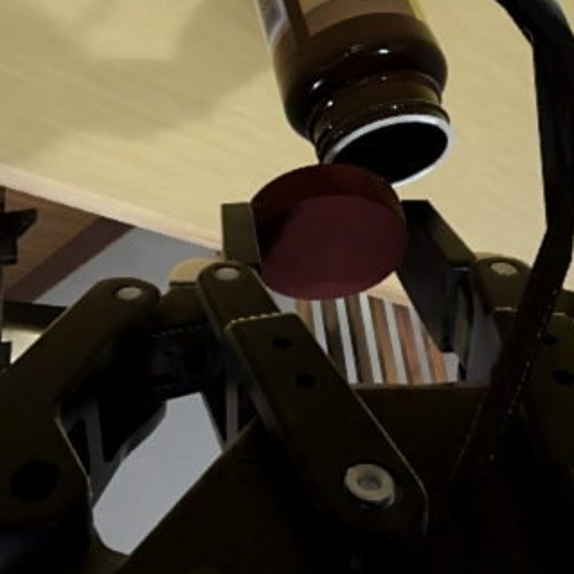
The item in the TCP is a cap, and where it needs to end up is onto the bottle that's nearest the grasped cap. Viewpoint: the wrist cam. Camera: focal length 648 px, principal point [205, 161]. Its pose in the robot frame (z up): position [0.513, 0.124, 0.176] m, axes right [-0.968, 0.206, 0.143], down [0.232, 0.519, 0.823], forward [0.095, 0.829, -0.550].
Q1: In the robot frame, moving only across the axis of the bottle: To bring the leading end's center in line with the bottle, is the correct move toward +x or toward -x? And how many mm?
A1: 21.5 mm -x
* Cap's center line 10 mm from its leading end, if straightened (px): [330, 256]
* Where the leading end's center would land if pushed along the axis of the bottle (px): [309, 179]
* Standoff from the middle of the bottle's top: 13.1 mm
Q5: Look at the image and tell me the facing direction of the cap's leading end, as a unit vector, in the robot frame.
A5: [-0.07, 0.28, -0.96]
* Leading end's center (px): [321, 221]
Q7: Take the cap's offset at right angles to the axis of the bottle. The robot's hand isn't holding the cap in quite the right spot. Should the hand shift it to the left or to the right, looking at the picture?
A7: It should shift it to the right.
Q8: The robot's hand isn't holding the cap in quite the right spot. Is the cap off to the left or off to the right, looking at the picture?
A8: It's off to the left.
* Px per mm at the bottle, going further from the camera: 1.9
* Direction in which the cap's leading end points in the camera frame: [-0.01, -0.66, 0.75]
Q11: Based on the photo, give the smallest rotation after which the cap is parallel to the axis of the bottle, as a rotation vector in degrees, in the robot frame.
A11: [-16, -4, 0]
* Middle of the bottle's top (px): [388, 157]
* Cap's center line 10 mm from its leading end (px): [326, 250]
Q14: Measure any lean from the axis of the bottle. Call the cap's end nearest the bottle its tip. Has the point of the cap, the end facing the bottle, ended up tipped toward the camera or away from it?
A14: Away from it
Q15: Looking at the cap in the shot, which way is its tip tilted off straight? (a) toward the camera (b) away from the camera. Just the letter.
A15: b
